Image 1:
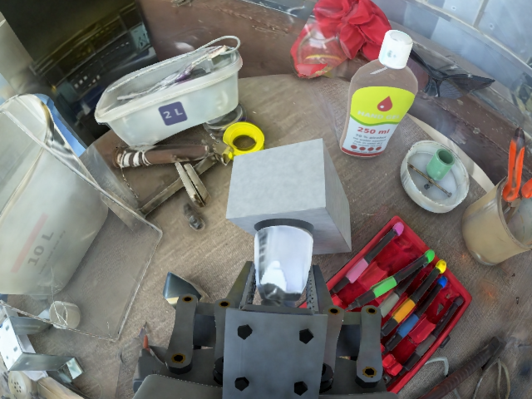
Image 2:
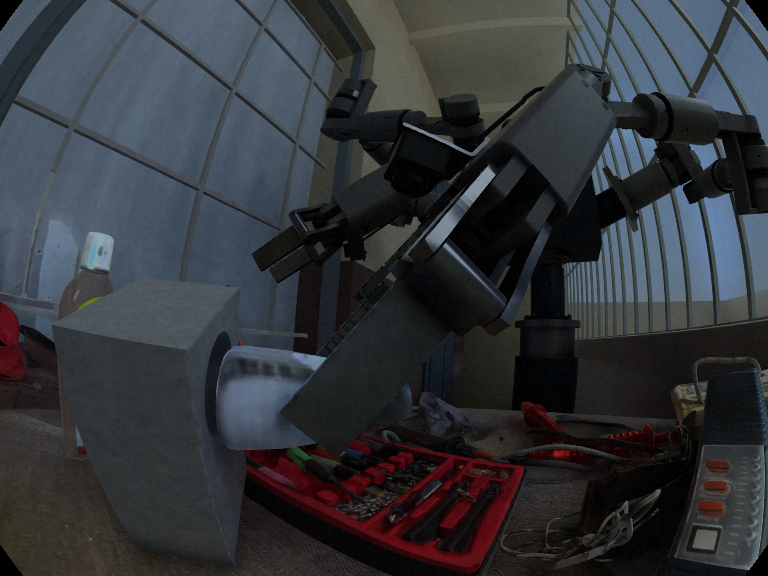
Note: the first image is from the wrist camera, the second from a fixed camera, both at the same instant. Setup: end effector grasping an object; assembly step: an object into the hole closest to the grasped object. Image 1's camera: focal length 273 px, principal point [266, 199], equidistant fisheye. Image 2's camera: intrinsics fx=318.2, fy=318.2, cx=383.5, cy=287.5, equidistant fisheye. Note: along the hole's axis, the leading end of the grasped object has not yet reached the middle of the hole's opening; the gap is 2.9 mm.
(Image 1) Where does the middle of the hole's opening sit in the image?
[283, 228]
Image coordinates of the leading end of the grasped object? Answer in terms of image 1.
[283, 233]
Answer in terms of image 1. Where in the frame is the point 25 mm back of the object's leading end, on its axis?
[282, 266]
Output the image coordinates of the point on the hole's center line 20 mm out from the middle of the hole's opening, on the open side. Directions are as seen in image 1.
[282, 254]
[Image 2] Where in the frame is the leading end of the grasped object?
[227, 395]
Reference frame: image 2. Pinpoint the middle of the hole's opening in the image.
[220, 384]
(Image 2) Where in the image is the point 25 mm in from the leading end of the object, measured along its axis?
[290, 401]
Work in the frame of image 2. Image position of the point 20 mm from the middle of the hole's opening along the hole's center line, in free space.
[270, 389]
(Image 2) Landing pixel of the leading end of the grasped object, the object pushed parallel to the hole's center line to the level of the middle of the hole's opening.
[220, 395]
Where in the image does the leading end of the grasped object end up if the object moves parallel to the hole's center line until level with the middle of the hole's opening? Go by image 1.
[283, 230]
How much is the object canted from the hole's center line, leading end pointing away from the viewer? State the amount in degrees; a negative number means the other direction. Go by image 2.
0
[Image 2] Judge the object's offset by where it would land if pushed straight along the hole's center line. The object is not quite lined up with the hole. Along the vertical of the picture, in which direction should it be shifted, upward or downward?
Upward
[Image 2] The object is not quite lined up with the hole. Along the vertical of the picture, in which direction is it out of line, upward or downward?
Downward
